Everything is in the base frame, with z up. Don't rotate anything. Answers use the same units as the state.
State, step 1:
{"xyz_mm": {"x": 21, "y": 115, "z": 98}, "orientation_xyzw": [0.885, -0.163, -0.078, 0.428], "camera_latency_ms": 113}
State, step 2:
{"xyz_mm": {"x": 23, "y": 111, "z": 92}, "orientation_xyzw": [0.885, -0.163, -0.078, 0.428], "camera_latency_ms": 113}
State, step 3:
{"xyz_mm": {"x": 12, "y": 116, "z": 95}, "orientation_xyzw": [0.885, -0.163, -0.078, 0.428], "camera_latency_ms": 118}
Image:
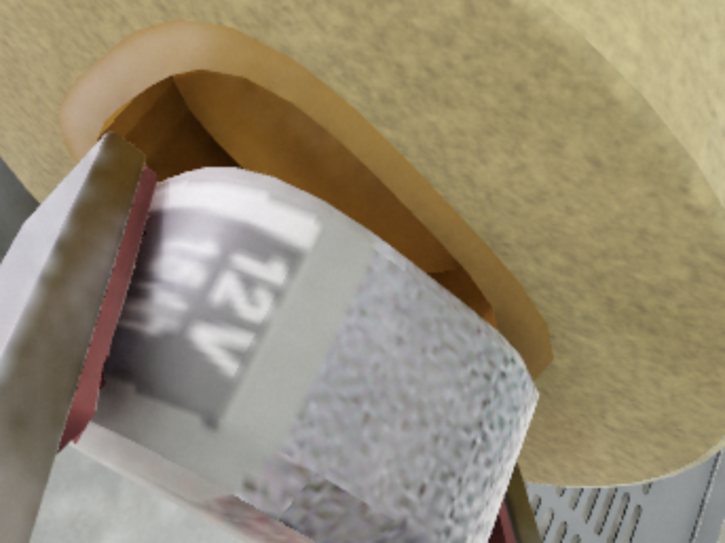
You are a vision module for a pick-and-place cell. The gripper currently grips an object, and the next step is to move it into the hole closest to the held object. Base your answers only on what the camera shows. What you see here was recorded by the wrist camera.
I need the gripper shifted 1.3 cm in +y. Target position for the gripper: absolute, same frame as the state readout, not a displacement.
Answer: {"x": 12, "y": 129, "z": 95}

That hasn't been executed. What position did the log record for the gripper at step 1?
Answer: {"x": 21, "y": 115, "z": 98}

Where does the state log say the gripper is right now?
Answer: {"x": 12, "y": 116, "z": 95}
